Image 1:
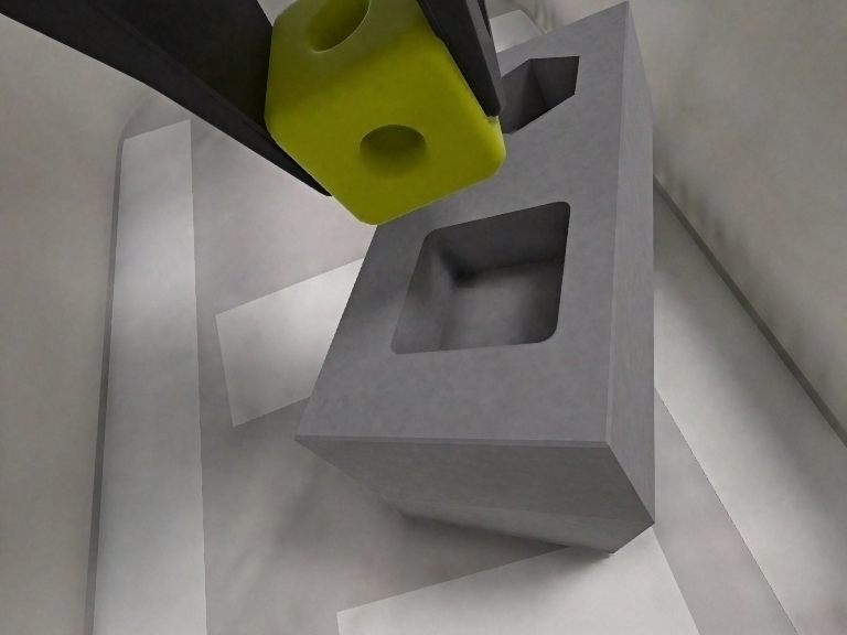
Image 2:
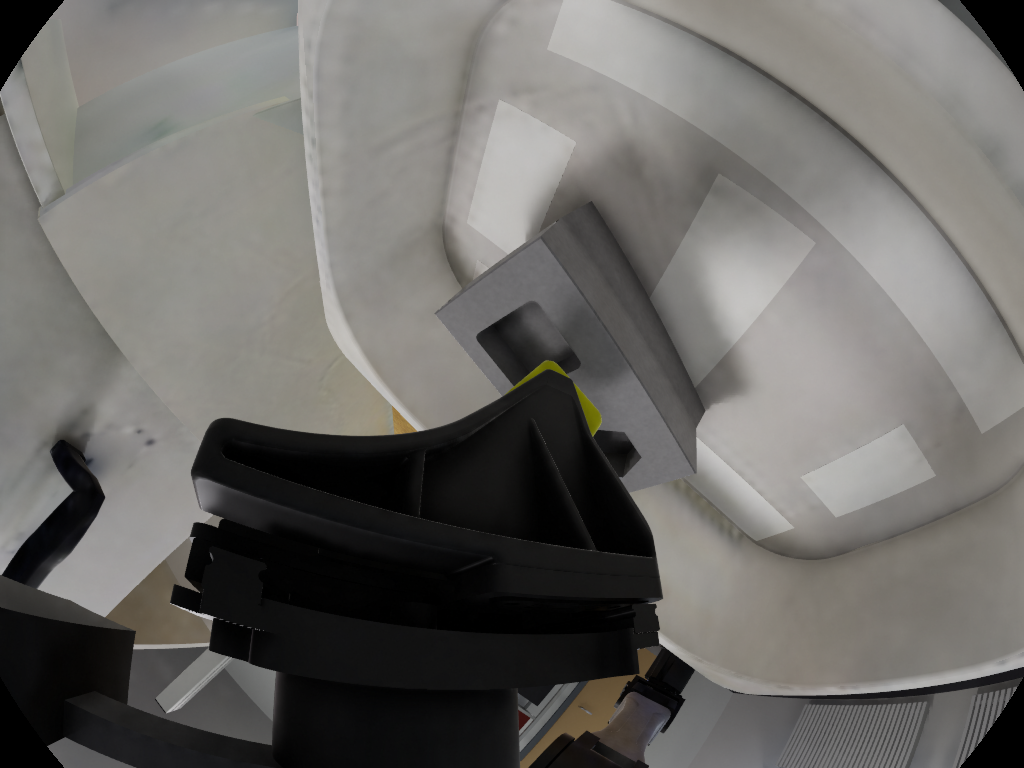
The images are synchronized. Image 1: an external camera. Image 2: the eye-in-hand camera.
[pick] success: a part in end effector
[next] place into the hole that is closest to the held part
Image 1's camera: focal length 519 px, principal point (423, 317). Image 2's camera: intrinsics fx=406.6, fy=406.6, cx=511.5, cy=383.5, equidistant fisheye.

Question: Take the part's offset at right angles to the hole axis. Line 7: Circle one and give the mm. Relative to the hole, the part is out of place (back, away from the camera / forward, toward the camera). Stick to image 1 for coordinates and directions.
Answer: Back, away from the camera, 20.9 mm
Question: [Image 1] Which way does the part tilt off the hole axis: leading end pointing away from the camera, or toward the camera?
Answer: away
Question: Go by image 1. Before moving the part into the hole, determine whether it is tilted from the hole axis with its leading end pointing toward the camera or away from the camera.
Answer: away
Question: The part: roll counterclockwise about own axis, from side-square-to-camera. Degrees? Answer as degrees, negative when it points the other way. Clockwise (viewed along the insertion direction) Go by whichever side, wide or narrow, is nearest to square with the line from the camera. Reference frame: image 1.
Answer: -20
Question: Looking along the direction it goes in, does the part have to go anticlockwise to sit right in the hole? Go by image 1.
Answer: No
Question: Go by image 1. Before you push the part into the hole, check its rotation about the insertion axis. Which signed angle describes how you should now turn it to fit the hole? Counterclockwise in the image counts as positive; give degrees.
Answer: -14°
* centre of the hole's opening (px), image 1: (479, 276)
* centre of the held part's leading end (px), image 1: (429, 148)
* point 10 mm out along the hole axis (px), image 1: (459, 245)
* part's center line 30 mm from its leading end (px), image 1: (347, 34)
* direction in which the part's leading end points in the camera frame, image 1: [0.47, 0.39, 0.79]
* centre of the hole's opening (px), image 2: (527, 350)
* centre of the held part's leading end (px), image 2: (553, 406)
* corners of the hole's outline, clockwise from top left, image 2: (473, 336), (534, 297), (583, 366), (521, 395)
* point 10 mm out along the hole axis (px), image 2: (520, 362)
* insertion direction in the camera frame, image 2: [0.33, -0.56, 0.76]
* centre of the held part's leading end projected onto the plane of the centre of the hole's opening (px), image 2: (565, 379)
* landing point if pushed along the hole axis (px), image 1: (469, 215)
